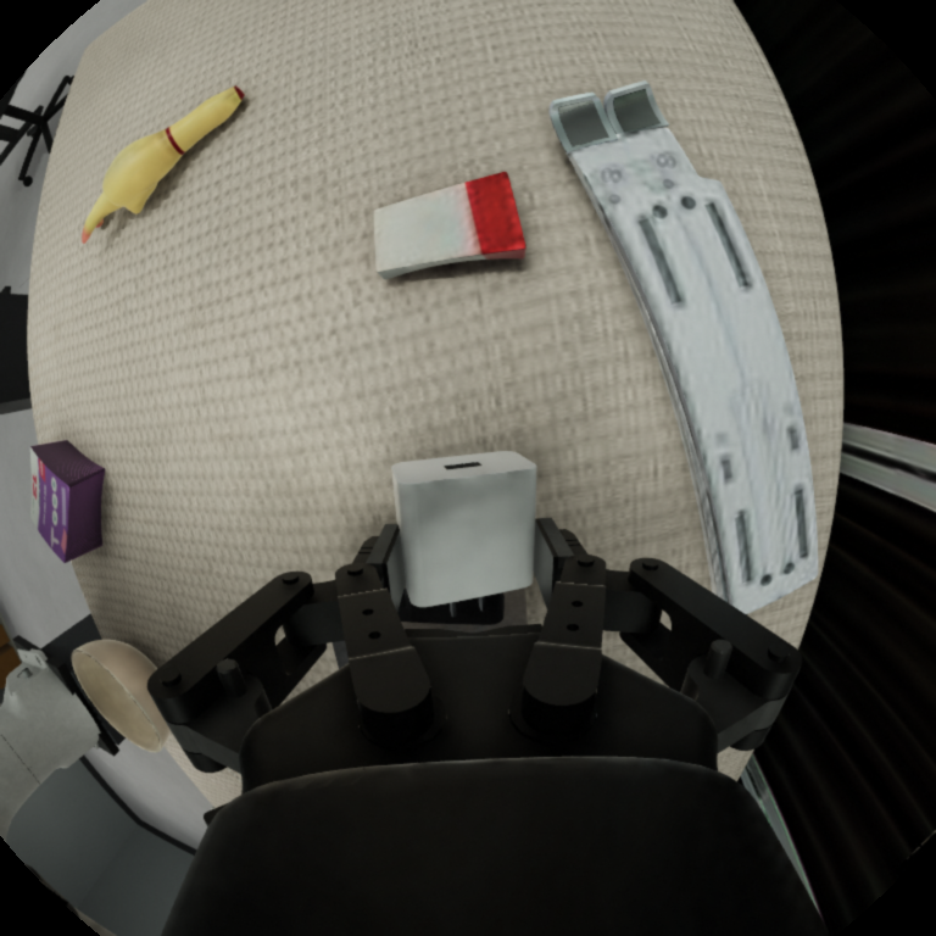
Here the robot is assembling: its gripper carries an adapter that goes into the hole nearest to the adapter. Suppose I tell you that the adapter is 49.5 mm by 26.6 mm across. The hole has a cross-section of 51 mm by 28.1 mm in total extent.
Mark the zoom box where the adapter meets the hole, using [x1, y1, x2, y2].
[360, 420, 700, 760]
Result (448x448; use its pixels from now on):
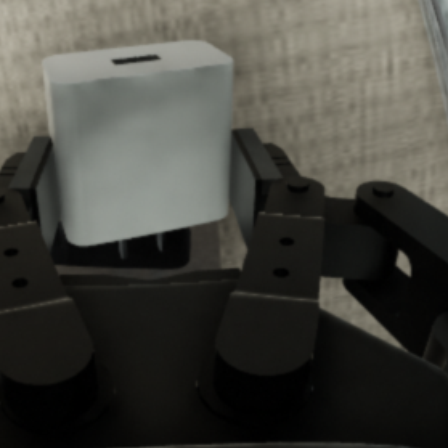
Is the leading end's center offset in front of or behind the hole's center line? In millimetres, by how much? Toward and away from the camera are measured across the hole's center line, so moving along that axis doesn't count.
In front, 7.9 mm
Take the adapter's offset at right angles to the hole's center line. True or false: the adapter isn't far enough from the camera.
True
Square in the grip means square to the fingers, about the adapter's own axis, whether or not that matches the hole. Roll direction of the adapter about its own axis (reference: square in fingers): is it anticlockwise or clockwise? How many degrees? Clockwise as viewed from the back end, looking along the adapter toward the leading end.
Anticlockwise, 15 degrees
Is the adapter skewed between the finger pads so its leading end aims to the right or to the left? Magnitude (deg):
0 degrees
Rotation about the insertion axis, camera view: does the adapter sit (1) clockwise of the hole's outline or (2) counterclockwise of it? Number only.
2
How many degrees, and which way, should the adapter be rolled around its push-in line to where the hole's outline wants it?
22° clockwise.
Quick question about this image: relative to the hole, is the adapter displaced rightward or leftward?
It's displaced rightward.
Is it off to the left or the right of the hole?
right
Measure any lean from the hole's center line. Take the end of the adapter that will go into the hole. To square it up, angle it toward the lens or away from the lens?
Toward the lens
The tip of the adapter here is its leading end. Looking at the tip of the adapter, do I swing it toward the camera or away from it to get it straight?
Toward
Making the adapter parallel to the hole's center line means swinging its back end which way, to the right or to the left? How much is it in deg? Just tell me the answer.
0 degrees
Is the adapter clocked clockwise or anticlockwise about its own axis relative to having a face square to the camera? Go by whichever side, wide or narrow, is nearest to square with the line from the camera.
Anticlockwise
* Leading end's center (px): (142, 253)
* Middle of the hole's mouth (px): (113, 243)
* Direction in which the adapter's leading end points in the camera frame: [0.03, 0.96, 0.29]
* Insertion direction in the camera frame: [0.04, 0.97, 0.23]
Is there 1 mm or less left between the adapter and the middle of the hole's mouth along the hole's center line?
Yes
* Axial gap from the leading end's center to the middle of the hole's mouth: 0.6 mm
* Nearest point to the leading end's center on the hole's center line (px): (113, 242)
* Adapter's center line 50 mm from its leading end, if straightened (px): (135, 106)
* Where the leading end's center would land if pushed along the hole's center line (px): (142, 255)
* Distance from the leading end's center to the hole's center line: 12.2 mm
